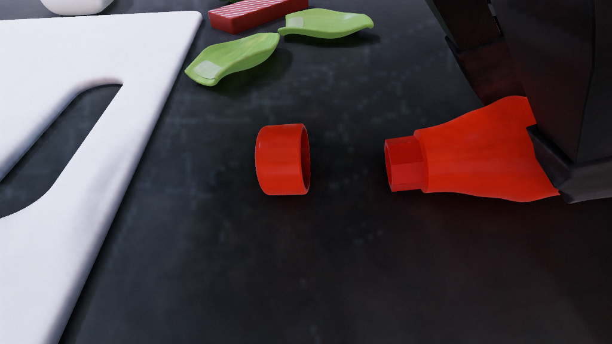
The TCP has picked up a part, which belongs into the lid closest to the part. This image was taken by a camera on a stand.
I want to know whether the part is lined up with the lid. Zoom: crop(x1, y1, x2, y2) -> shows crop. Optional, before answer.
crop(240, 0, 560, 320)
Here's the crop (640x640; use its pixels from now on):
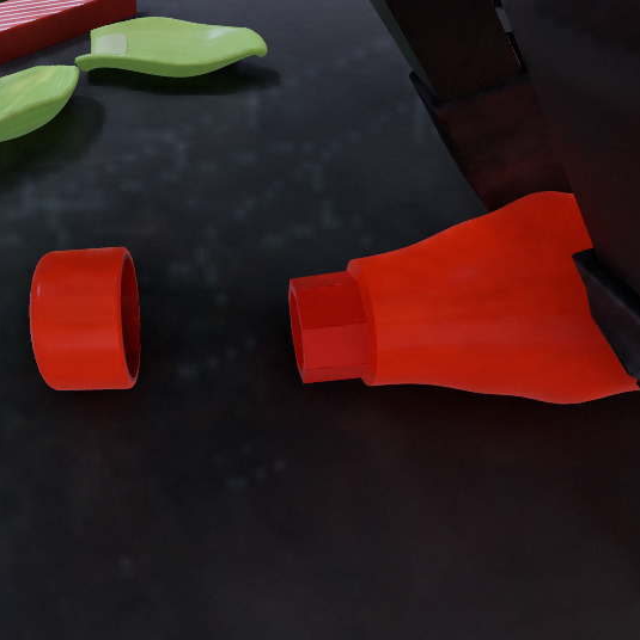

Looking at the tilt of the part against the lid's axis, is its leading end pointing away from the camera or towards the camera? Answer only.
away

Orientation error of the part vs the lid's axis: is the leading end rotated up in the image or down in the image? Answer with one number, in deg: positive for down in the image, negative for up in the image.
+5

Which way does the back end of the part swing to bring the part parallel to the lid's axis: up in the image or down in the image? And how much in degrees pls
down, 5°

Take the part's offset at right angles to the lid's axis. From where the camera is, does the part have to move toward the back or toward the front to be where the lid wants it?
front
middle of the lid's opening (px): (131, 317)
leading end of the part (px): (296, 331)
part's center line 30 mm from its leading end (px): (517, 302)
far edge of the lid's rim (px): (139, 318)
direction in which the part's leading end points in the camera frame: [-0.97, 0.13, 0.20]
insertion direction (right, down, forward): [-0.99, 0.04, 0.15]
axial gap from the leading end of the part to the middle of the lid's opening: 2.39 cm
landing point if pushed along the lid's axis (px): (139, 337)
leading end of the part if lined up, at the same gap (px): (303, 309)
